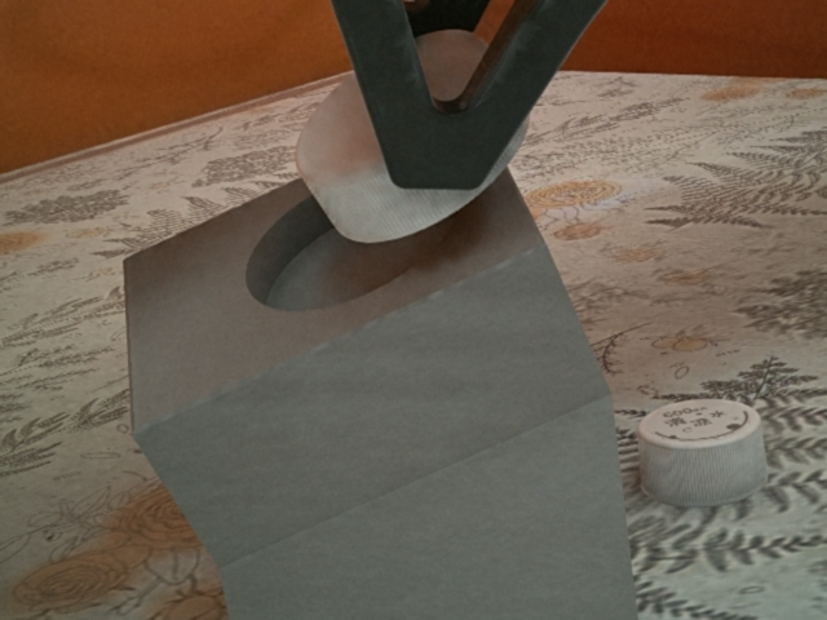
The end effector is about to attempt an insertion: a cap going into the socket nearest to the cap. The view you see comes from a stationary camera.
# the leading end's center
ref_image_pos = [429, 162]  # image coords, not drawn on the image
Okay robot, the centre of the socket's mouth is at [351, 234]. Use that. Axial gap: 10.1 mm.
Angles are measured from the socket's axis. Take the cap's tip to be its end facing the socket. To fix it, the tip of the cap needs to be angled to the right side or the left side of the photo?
It needs to be angled to the left side.
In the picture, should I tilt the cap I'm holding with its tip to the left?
Yes
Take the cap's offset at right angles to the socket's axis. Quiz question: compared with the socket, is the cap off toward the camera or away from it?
Toward it
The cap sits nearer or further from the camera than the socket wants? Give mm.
Nearer, 7.7 mm.
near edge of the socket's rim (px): [375, 289]
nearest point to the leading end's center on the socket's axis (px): [328, 189]
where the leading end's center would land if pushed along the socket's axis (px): [451, 208]
